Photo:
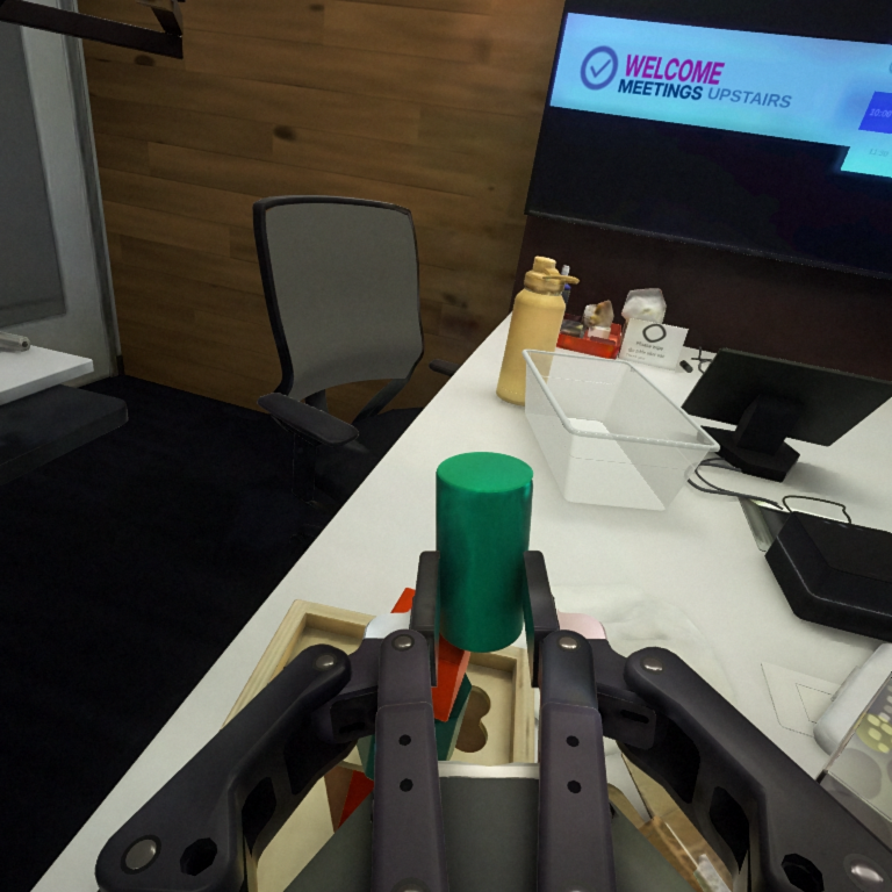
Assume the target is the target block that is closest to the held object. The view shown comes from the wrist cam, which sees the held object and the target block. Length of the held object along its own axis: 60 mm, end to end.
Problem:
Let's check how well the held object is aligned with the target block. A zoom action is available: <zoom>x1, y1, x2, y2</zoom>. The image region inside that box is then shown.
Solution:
<zoom>300, 350, 680, 730</zoom>
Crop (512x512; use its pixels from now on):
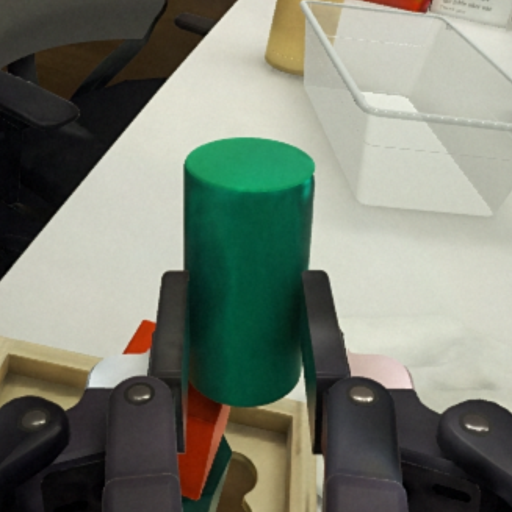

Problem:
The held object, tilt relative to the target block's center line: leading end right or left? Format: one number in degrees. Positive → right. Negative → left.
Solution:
+8.7

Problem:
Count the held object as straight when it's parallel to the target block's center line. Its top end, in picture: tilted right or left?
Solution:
left

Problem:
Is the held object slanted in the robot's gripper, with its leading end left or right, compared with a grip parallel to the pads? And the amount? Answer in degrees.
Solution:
Left, 1.7°

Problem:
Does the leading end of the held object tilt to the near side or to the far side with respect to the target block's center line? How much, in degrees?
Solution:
Near side, 3.0°

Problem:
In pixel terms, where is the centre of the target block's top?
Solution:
(176, 366)

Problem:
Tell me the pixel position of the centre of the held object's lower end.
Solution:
(242, 367)

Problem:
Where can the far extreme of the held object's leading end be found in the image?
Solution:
(248, 331)

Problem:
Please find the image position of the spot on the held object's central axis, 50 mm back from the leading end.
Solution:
(248, 199)

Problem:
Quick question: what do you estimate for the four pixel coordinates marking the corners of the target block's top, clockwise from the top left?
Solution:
(143, 316), (244, 349), (216, 425), (102, 385)

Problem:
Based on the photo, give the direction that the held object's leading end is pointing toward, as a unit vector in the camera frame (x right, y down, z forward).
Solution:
[0.00, 0.92, 0.38]

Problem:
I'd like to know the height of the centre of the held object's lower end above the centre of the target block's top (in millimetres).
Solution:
3.5 mm

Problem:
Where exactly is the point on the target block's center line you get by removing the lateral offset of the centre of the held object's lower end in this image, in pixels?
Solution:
(178, 356)

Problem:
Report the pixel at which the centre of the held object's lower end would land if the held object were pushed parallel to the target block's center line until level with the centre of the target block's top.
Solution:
(240, 377)

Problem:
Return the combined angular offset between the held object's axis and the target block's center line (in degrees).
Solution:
9.2°
